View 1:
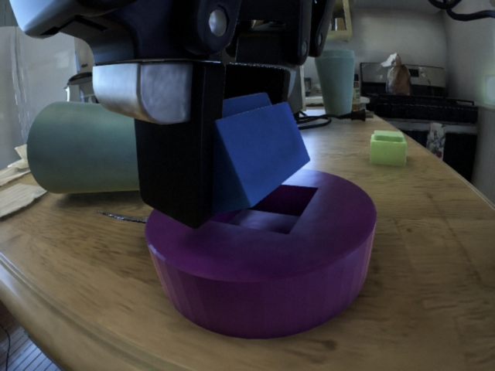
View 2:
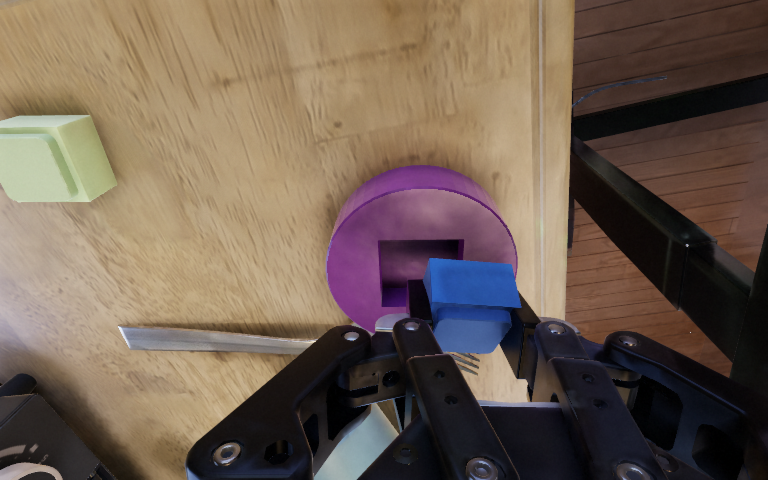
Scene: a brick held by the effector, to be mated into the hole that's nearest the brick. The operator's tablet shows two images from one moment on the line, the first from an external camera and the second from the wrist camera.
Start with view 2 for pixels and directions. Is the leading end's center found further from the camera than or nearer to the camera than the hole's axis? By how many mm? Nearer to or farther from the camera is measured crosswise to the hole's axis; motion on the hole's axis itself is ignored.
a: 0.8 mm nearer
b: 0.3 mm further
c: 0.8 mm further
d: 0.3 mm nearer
a
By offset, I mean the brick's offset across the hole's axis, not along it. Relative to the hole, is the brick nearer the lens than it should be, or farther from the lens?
Nearer
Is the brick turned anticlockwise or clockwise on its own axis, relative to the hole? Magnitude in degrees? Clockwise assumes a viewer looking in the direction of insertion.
8° clockwise
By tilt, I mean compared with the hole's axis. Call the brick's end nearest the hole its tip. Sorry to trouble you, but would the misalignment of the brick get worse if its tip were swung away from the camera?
No
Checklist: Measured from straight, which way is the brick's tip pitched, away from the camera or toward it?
The tip is pitched 19° toward the camera.
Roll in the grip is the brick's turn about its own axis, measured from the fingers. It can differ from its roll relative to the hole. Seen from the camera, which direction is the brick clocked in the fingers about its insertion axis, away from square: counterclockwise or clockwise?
clockwise
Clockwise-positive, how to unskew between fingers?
-5°
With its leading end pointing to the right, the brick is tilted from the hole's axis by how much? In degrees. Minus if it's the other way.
3
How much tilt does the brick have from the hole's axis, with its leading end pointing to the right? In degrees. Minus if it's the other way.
3
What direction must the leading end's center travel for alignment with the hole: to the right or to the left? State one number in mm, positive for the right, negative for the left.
-16.3
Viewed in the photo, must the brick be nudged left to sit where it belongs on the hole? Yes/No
Yes
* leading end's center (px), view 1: (242, 190)
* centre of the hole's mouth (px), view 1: (258, 201)
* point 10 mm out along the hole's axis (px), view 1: (256, 175)
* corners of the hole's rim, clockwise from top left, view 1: (189, 216), (239, 180), (318, 187), (289, 234)
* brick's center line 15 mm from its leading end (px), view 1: (221, 142)
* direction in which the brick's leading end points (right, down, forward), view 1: [0.39, 0.91, 0.17]
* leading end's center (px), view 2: (461, 283)
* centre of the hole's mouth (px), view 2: (420, 275)
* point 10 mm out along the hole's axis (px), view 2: (421, 289)
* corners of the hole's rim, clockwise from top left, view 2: (377, 240), (464, 238), (459, 306), (381, 307)
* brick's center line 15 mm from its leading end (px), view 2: (465, 316)
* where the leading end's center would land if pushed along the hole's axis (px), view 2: (457, 268)
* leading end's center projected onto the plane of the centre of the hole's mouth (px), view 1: (246, 223)
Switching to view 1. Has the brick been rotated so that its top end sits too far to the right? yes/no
no
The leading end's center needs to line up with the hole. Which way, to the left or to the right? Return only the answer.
right
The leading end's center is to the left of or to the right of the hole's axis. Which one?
left
